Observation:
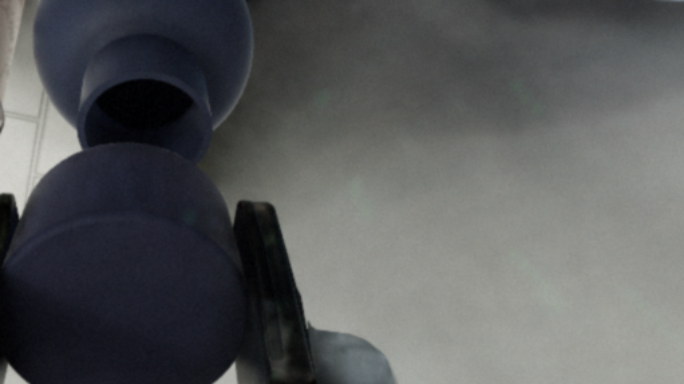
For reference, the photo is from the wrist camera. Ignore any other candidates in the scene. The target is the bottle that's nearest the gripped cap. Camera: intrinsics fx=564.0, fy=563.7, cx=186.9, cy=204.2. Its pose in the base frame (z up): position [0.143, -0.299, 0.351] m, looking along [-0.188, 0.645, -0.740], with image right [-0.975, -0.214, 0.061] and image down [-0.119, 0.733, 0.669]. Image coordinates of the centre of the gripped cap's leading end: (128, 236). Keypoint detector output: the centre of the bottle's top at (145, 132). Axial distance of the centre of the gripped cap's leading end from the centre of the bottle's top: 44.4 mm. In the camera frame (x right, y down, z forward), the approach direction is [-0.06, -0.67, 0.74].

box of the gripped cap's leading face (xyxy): [22, 141, 230, 316]
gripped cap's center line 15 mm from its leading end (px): (125, 280)
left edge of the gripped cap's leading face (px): (22, 235)
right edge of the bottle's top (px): (213, 133)
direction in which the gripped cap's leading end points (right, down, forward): [-0.06, -0.49, 0.87]
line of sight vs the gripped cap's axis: 32 degrees
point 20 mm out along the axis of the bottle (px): (145, 179)
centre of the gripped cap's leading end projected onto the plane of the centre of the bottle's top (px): (130, 116)
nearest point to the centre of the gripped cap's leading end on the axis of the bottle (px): (146, 253)
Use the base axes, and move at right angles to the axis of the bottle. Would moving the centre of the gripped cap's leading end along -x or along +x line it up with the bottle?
-x
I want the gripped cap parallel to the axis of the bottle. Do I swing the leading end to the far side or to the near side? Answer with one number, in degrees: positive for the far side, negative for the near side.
-13
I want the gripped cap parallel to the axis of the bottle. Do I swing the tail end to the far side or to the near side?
far side
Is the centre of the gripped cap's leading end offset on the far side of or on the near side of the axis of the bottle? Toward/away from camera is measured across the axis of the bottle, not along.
near side
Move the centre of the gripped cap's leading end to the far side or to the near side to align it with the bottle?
far side
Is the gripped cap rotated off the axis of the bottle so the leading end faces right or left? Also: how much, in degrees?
right, 1 degree
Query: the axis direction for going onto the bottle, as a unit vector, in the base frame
[0.00, 0.00, -1.00]
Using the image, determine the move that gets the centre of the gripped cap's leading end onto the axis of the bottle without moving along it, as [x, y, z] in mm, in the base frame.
[-4.6, 4.4, 0.0]
